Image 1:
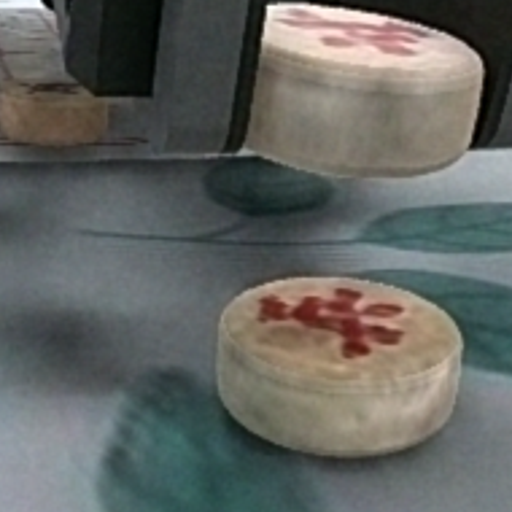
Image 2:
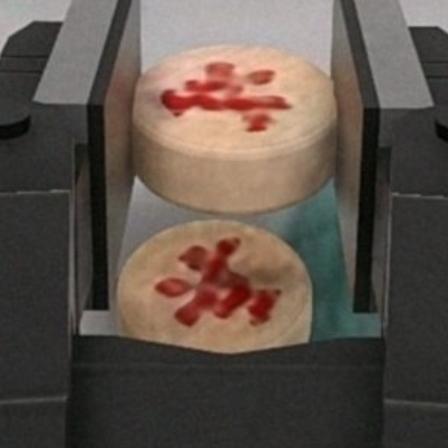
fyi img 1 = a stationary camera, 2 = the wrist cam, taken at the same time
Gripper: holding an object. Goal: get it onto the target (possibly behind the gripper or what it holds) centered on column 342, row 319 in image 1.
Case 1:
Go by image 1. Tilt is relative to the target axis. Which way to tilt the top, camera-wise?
Away from the camera.

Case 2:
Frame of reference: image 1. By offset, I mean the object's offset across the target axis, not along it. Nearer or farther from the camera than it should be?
nearer

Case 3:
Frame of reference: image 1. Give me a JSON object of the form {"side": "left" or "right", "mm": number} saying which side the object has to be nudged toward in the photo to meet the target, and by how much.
{"side": "right", "mm": 2.0}

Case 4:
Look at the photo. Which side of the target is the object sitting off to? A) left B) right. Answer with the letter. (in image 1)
A

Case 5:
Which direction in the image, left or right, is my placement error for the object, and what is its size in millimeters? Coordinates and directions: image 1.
Left, 2.0 mm

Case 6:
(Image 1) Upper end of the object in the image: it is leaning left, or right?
right
